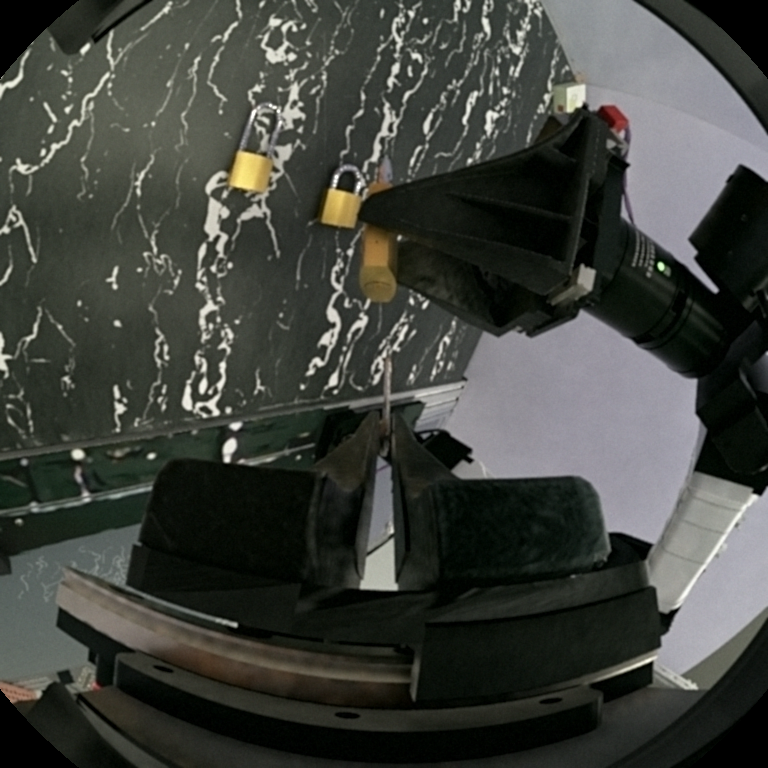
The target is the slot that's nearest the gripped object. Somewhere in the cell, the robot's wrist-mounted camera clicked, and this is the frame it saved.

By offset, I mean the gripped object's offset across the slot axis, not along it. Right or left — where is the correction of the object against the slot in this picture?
Left
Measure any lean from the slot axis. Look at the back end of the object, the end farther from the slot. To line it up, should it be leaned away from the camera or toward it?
Toward it
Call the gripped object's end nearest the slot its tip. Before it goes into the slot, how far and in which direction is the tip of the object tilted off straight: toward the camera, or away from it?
7° toward the camera
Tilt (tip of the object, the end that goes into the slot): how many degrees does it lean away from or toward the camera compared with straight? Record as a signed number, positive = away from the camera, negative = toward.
-7°
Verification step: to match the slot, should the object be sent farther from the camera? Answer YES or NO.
YES
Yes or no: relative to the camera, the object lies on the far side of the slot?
No
